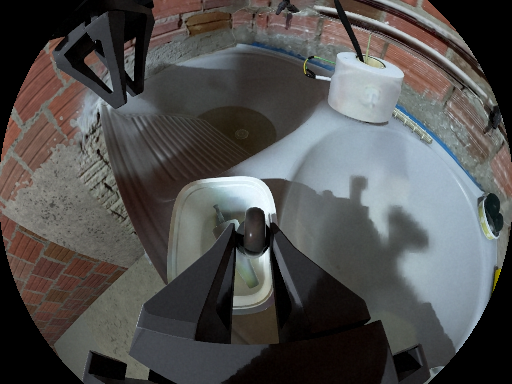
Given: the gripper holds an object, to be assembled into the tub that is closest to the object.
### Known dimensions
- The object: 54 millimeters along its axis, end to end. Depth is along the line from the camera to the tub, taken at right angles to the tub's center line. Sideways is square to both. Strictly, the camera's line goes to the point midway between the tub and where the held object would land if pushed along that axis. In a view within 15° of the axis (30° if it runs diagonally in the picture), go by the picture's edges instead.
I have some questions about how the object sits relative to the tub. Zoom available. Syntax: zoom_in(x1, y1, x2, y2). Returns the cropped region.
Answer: zoom_in(130, 104, 410, 384)
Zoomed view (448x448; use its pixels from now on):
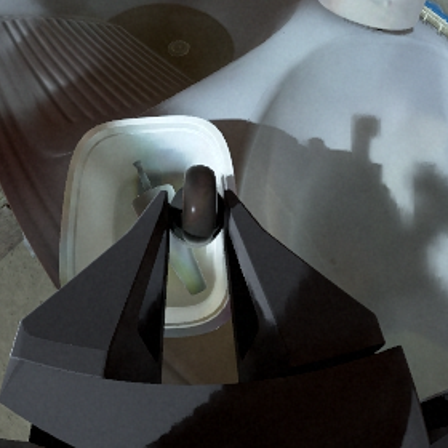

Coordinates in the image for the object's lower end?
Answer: (194, 223)

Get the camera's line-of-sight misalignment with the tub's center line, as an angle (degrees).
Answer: 18

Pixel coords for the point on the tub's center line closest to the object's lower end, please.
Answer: (143, 215)

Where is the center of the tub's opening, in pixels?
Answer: (144, 217)

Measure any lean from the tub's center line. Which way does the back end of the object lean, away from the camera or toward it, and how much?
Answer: Toward the camera, 6 degrees.

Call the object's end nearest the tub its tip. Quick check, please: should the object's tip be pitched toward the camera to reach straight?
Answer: Yes

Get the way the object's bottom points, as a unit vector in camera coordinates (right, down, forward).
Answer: [-0.05, 0.43, 0.90]

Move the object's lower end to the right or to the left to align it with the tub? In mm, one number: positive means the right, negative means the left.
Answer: -19.5

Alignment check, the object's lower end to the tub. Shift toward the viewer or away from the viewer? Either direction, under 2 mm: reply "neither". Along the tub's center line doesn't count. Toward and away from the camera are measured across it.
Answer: Away

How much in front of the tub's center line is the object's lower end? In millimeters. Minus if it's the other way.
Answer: 15.0

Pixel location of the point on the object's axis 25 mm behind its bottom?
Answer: (196, 213)

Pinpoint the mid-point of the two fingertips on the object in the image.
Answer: (195, 201)

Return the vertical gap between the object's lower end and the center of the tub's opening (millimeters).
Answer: 3.7

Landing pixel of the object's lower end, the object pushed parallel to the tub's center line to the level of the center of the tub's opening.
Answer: (195, 224)

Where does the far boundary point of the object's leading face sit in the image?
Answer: (182, 201)
